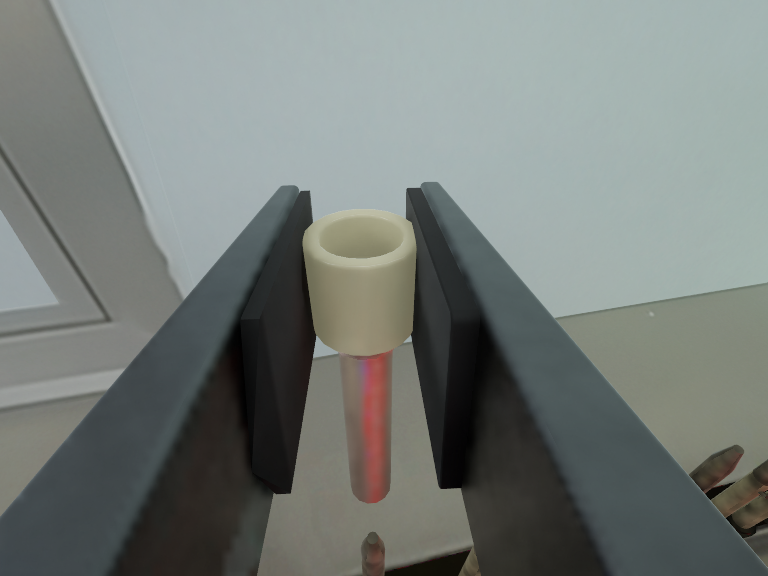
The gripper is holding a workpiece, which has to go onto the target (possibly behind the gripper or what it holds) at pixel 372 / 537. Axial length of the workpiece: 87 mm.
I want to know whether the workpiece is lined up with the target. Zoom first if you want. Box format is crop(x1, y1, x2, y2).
crop(280, 410, 430, 560)
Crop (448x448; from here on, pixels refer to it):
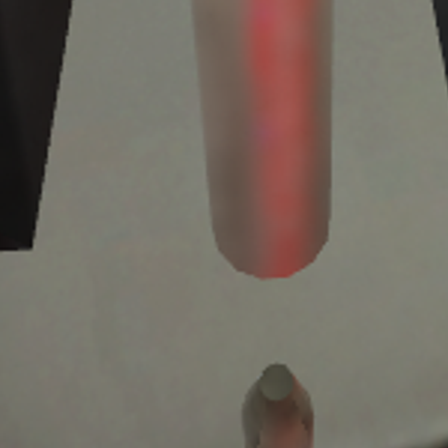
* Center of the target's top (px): (276, 381)
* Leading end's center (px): (271, 219)
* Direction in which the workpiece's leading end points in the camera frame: [0.00, 0.80, 0.60]
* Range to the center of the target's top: 17.2 cm
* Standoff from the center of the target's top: 0.0338 m
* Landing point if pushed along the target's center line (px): (274, 338)

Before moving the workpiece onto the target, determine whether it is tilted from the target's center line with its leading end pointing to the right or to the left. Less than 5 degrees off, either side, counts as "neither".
neither

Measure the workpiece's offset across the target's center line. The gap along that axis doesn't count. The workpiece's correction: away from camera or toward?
Toward the camera.

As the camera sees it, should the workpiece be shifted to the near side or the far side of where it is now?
the near side

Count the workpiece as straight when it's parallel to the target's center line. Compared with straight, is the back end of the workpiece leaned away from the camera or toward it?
Away from the camera

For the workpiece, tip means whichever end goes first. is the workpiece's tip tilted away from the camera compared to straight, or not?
no
